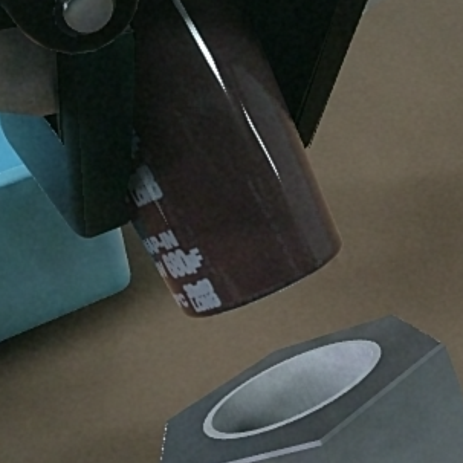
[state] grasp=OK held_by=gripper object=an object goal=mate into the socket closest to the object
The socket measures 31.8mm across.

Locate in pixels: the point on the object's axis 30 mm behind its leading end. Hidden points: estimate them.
(173, 91)
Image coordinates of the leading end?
(266, 281)
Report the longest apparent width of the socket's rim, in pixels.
176 px
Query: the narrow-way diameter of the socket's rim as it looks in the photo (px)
53 px
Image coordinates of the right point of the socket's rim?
(370, 348)
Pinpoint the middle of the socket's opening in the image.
(292, 385)
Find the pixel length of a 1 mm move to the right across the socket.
5.5
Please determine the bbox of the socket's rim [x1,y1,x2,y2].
[211, 343, 372, 433]
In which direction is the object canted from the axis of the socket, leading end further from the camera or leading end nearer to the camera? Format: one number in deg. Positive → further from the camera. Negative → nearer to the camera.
+1
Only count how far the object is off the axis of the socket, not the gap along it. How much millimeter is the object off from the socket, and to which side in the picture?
4.0 mm to the right
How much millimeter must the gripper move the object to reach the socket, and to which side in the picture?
4.0 mm to the left
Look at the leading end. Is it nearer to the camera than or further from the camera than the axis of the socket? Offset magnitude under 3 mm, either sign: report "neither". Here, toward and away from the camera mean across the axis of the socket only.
neither
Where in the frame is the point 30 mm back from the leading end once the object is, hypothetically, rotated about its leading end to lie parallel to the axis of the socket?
(174, 91)
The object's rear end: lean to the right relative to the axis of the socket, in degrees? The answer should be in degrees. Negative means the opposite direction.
0
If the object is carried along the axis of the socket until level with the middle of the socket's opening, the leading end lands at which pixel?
(311, 375)
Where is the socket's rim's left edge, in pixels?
(211, 423)
